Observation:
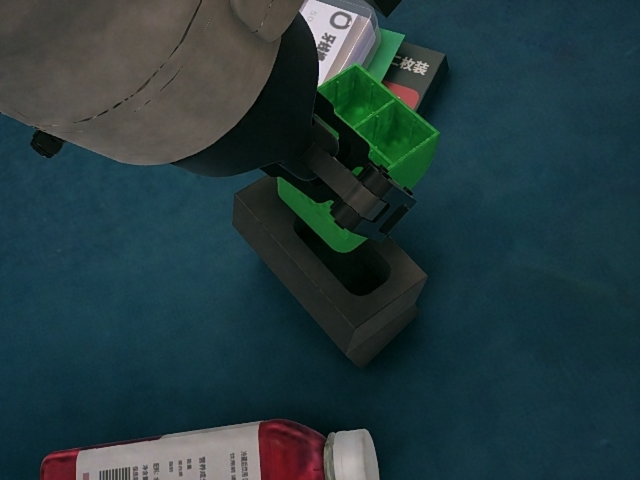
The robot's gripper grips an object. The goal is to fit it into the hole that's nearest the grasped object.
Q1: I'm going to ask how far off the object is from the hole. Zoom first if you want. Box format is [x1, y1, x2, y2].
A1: [160, 60, 460, 360]
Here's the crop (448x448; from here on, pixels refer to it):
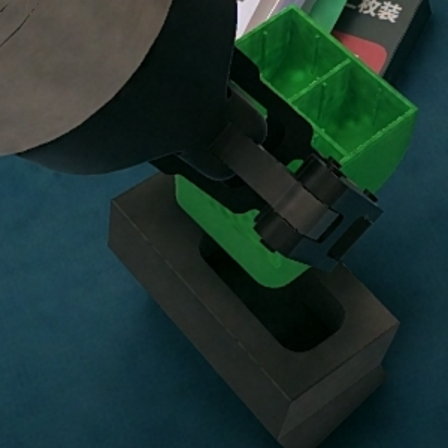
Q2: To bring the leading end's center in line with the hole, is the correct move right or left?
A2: Right
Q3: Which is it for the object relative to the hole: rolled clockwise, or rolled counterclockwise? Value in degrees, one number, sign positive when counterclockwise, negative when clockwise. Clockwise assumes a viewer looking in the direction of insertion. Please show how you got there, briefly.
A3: Across its leading end, its midline runs from (217, 243) to (273, 203)
Matched to the hole, that would run from (217, 243) to (274, 203)
So it's rolled about 2° counterclockwise
So: 2
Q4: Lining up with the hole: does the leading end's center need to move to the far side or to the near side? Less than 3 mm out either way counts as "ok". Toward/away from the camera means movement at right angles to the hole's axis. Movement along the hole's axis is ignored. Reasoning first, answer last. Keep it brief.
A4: Leading end at (246, 223), hole at (271, 280)
Gap along the axis ≈ 2.5 mm
Pushed straight in, it lands at (245, 226)
Its miss has a component of 45.5 px to the far side
Scale that way ≈ 2.27 px/mm
Offset = 45.5 / 2.27 = 20.0 mm
So: Near side
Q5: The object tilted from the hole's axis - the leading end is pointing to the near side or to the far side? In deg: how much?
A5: 2° to the far side
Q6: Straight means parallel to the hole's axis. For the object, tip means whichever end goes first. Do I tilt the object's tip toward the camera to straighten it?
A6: Yes.
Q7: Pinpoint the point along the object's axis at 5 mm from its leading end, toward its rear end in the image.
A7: (246, 215)
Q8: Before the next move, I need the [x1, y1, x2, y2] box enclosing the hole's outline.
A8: [198, 214, 345, 350]
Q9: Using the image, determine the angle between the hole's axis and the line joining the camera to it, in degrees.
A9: 32
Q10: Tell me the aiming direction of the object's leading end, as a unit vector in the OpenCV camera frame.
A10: [-0.03, 0.51, 0.86]
